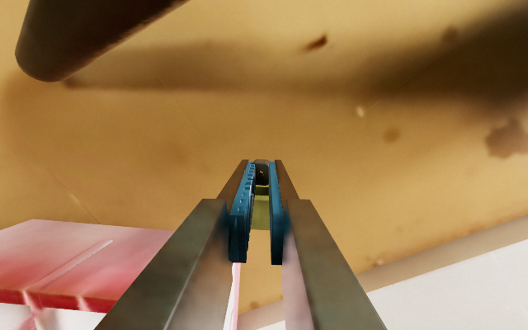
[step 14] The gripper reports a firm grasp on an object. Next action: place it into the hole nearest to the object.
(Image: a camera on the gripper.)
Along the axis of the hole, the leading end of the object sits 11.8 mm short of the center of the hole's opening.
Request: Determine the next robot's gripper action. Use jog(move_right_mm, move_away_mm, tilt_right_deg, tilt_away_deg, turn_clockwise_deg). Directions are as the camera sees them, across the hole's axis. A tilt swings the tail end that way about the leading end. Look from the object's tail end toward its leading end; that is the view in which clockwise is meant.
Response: jog(-0.2, 6.6, 1, -13, -6)
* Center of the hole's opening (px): (260, 191)
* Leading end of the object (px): (261, 182)
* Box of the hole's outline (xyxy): [251, 186, 269, 195]
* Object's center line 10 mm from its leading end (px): (261, 165)
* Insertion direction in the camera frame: [-0.03, 0.84, 0.54]
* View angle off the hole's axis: 48°
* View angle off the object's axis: 64°
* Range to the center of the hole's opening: 9.9 cm
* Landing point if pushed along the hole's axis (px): (261, 198)
